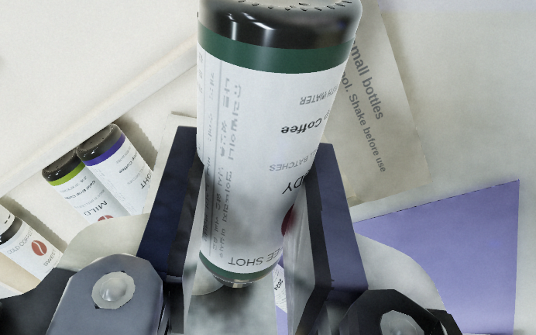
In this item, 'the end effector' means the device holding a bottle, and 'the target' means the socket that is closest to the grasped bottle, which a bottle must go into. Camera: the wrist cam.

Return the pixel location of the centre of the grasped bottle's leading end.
(235, 263)
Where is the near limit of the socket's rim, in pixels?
(182, 292)
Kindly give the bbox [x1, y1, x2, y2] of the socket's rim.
[154, 228, 232, 294]
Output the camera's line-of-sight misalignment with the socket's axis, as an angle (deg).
34 degrees
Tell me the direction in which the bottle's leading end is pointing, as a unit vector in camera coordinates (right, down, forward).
[-0.05, 0.68, 0.73]
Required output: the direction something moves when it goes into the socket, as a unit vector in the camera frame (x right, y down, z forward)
[-0.17, 0.66, 0.73]
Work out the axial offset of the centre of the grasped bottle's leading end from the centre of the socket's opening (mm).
3 mm
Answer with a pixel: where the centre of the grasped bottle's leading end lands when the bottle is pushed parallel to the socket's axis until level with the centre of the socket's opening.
(233, 269)
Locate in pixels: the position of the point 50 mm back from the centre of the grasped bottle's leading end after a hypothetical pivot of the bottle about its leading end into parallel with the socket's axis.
(292, 119)
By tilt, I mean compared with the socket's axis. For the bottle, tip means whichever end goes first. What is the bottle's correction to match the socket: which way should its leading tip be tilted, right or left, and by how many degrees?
Left, 7 degrees
